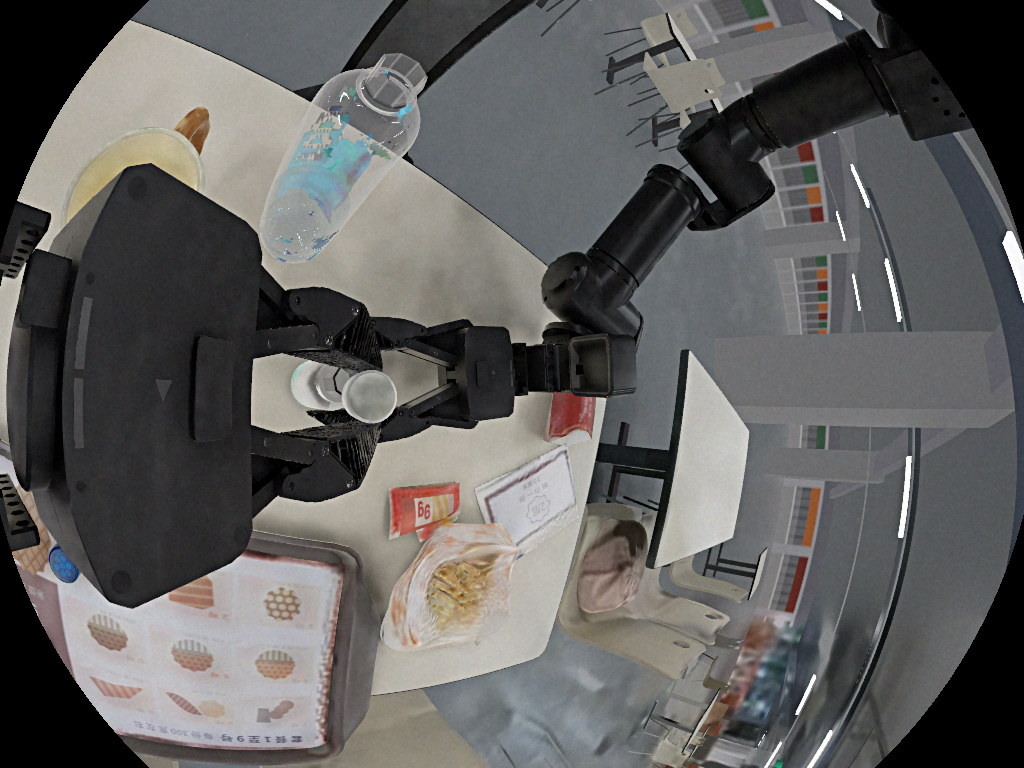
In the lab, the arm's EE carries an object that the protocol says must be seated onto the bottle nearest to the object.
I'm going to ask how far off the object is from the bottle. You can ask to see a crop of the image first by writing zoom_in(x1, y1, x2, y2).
zoom_in(300, 340, 400, 440)
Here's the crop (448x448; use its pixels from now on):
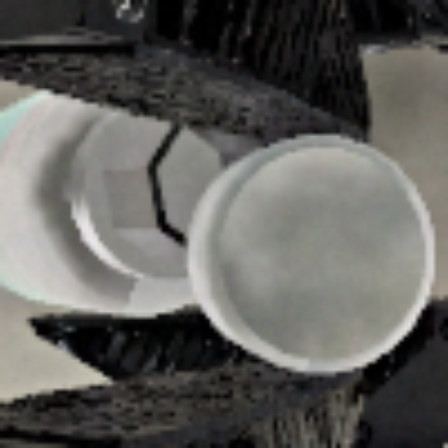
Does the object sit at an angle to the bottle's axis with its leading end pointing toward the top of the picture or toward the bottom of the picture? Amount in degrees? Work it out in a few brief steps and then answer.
Leading end at (289, 252)
20 mm back along its center line: (314, 253)
If it were straight, that would be at (350, 254)
The difference has a component of 1.9 px toward the top of the picture
At about 8.61 px/mm, that's 1.9 / 8.61 = 0.2 mm
Its tail end leans asin(0.2 / 20) = 1° that way, so its leading end points toward the bottom of the picture
Final answer: Down, 1 degree
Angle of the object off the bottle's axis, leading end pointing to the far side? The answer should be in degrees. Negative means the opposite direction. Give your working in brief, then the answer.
If it were straight, the object would be seen about 21° from end-on
It's seen about 9° from end-on
Its tail end leans 21 - 9 = 12° to the near side, so its leading end points to the far side
Final answer: +12
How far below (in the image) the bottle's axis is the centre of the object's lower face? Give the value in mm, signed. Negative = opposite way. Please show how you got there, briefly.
Leading end at (289, 252), bottle at (221, 182)
Gap along the axis ≈ 14.8 mm
Pushed straight on, it lands at (250, 251)
Its miss has a component of 69.5 px toward the bottom of the picture
Scale that way ≈ 7.44 px/mm
Offset = 69.5 / 7.44 = 9.3 mm
Final answer: +9.3
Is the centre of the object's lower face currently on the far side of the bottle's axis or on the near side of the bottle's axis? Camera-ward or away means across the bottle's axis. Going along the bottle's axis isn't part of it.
Far side
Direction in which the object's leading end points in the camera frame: [-0.53, 0.03, 0.85]
